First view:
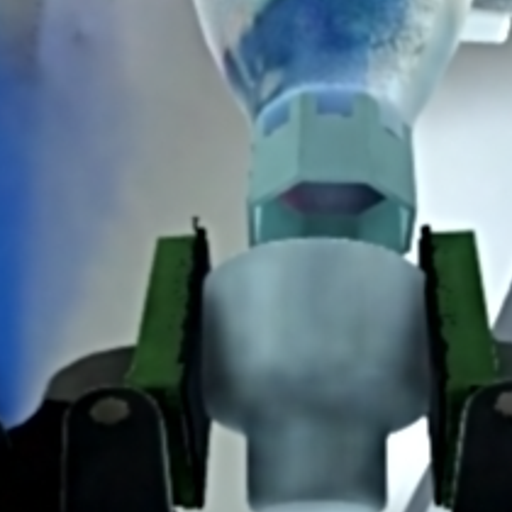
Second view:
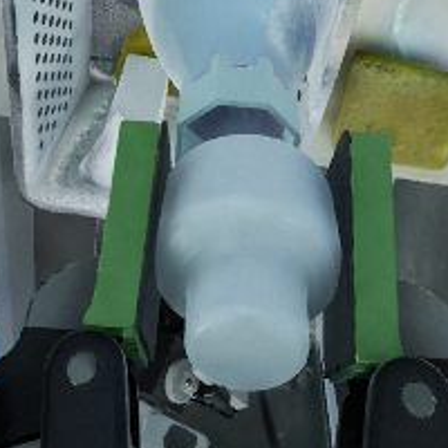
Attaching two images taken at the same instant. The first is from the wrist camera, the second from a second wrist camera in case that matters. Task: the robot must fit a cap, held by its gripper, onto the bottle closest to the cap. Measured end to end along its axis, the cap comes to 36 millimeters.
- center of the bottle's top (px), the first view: x=331, y=230
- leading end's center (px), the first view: x=316, y=288
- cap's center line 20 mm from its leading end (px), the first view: x=317, y=409
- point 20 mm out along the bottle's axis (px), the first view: x=330, y=332
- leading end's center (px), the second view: x=245, y=201
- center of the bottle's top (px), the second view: x=236, y=150
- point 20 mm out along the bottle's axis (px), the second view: x=236, y=219
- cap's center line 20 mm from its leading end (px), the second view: x=246, y=275
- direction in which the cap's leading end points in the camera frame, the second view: [0.06, -0.46, 0.88]
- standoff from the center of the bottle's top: 13.3 mm
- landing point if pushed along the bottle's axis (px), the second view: x=245, y=157
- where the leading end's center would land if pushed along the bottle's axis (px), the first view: x=318, y=222
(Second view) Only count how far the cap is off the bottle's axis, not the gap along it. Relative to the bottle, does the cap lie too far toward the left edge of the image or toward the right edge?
It lies too far toward the right edge.
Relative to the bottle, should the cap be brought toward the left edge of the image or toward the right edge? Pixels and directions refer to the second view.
It should be brought toward the left edge.
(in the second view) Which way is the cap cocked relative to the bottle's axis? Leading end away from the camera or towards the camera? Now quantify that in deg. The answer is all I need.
8° away
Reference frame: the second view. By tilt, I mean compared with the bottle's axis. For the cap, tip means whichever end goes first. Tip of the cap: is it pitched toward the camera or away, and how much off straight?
Away, 8°
